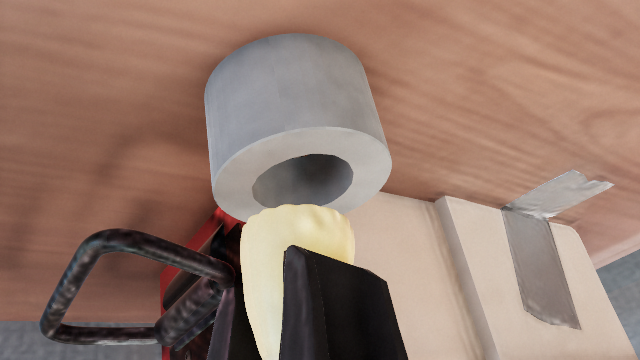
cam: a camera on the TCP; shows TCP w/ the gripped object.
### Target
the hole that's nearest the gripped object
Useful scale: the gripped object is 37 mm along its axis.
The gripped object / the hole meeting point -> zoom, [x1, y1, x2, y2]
[210, 50, 430, 270]
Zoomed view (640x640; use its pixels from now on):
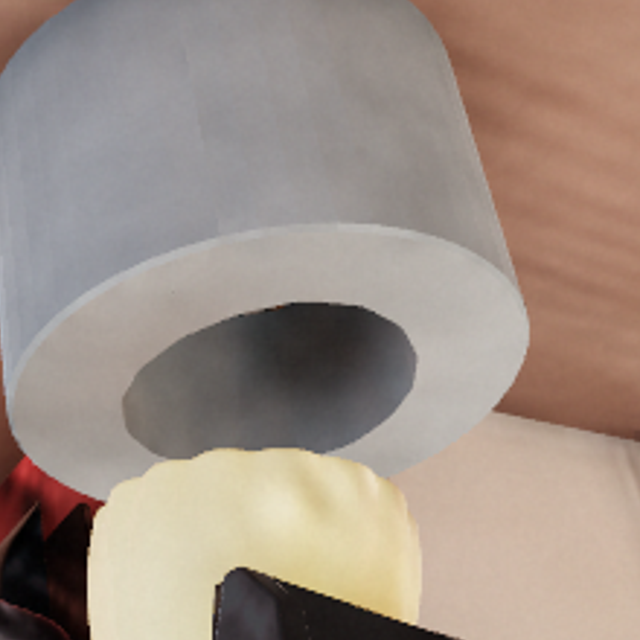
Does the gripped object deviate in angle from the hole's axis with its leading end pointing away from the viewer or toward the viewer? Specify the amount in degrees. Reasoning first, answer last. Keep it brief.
If it were straight, the gripped object would be seen about 64° from end-on
It's seen about 63° from end-on
Its tail end leans 64 - 63 = 1° toward the viewer, so its leading end points away from the viewer
So: 1° away
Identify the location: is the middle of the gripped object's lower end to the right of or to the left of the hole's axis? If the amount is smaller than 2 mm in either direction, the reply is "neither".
left
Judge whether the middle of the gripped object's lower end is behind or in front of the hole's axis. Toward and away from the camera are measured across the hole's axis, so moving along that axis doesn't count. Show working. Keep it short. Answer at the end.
Leading end at (260, 523), hole at (274, 392)
Gap along the axis ≈ 19.9 mm
Pushed straight in, it lands at (229, 351)
Its miss has a component of 48.6 px toward the viewer
Scale that way ≈ 5.02 px/mm
Offset = 48.6 / 5.02 = 9.7 mm
So: in front
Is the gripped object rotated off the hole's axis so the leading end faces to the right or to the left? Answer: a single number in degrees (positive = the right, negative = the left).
11
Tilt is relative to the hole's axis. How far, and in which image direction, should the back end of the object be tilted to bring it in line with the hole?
11° to the right
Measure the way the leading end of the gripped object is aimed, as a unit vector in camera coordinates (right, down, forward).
[0.01, -0.84, 0.54]
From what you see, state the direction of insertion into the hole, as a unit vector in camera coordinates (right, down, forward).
[-0.18, -0.84, 0.52]
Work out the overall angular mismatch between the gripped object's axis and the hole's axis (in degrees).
11
